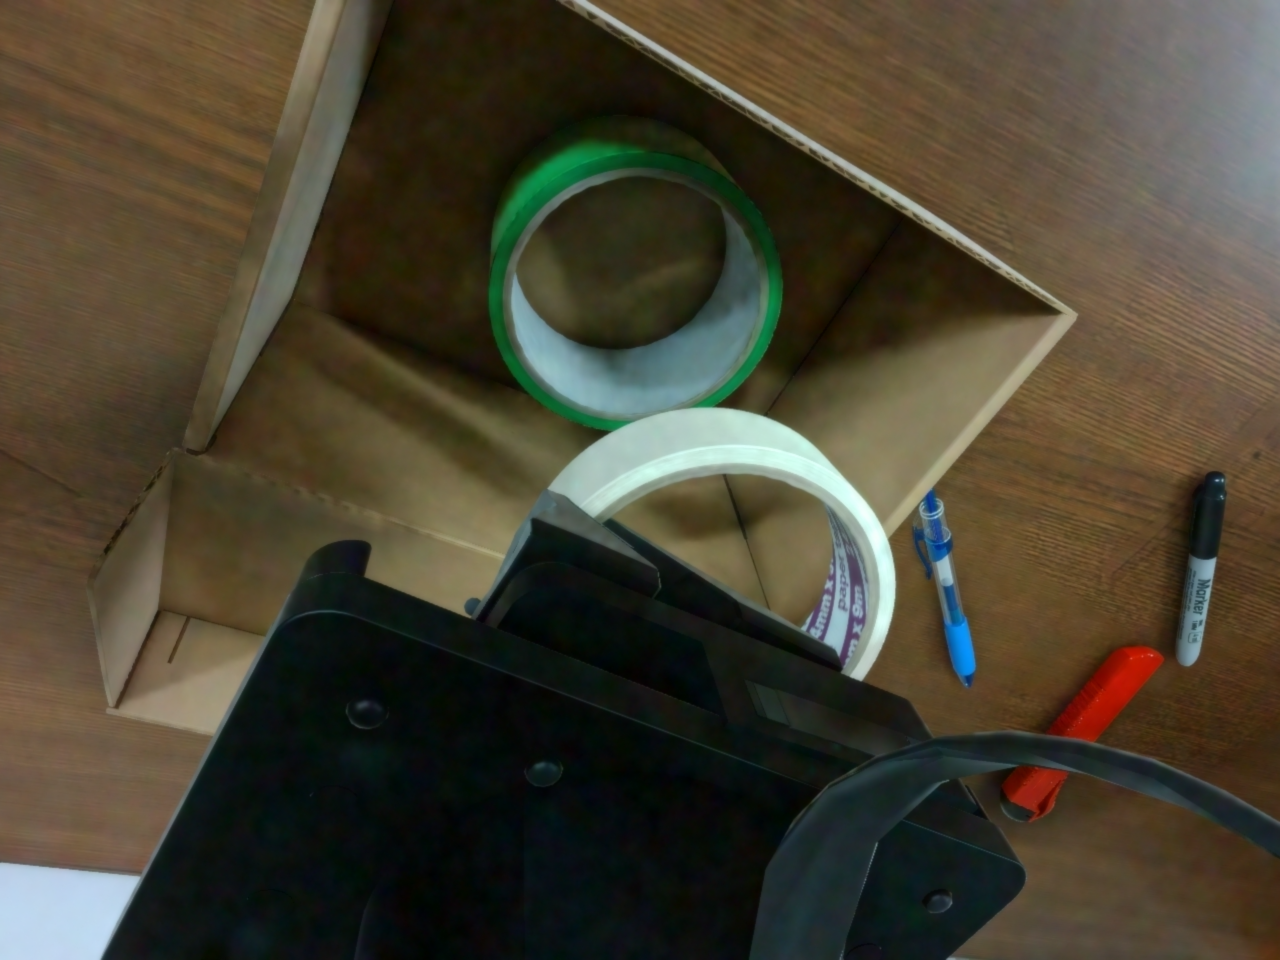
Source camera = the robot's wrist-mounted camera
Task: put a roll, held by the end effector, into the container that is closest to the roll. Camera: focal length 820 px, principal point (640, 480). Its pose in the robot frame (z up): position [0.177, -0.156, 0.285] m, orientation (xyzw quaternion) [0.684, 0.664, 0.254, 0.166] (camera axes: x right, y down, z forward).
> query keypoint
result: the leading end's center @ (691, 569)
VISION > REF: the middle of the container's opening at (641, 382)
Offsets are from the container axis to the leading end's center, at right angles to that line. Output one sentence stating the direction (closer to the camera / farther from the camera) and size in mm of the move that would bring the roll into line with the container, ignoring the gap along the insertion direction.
Move it 43.6 mm closer to the camera.
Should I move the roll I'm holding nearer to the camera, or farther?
I should move it nearer.
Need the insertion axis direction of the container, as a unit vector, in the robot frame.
[0.00, 0.00, -1.00]
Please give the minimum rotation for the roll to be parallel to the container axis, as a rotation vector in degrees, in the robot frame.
[2, 10, 0]
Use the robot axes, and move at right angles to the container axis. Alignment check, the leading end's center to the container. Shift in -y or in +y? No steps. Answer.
-y
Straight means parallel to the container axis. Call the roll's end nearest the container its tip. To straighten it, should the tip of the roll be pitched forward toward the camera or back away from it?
The tip should be pitched forward toward the camera.
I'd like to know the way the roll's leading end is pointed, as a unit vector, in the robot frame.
[0.17, -0.03, -0.99]
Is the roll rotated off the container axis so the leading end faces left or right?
Left
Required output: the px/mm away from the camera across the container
3.5
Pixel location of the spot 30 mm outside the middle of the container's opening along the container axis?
(658, 444)
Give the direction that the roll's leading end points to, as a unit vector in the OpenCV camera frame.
[-0.15, -0.42, 0.90]
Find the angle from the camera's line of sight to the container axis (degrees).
29
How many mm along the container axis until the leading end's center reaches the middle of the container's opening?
25.1 mm
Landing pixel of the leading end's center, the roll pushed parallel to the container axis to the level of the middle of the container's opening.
(675, 512)
